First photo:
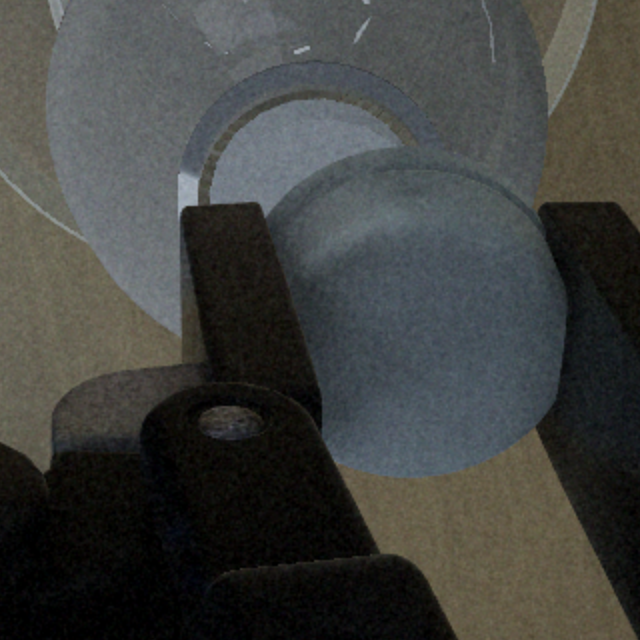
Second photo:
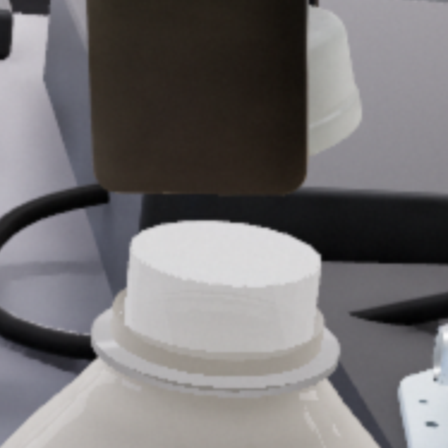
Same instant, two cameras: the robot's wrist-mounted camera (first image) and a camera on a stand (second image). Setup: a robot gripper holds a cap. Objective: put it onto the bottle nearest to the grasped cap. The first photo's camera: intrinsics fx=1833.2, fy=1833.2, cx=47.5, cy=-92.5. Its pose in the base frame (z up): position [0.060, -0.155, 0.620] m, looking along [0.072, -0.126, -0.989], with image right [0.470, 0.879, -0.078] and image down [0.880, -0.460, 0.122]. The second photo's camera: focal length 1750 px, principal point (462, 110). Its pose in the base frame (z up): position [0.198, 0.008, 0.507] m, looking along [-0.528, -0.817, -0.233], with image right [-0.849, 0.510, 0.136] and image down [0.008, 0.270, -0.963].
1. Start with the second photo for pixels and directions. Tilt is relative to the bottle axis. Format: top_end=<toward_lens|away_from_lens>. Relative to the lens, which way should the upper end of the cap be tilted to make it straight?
top_end=away_from_lens
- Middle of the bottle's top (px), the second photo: (226, 251)
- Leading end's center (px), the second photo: (236, 132)
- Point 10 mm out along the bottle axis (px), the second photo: (235, 169)
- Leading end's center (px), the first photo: (396, 281)
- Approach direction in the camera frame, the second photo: [-0.14, 0.96, 0.23]

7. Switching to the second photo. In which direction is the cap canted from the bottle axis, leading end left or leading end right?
Right

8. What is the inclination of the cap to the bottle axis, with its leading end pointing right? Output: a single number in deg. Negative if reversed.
14
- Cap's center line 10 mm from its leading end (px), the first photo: (416, 345)
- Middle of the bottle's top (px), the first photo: (321, 228)
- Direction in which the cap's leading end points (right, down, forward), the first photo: [0.00, -0.36, 0.93]
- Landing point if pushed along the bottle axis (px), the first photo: (379, 229)
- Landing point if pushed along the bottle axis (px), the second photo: (222, 267)

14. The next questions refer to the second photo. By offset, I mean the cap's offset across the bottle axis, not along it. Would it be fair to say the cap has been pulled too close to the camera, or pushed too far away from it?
pulled
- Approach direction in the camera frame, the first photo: [0.08, -0.12, 0.99]

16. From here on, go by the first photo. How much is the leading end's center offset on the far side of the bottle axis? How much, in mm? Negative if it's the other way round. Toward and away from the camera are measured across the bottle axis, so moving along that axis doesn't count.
2

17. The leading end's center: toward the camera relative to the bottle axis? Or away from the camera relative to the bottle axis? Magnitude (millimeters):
2 mm away
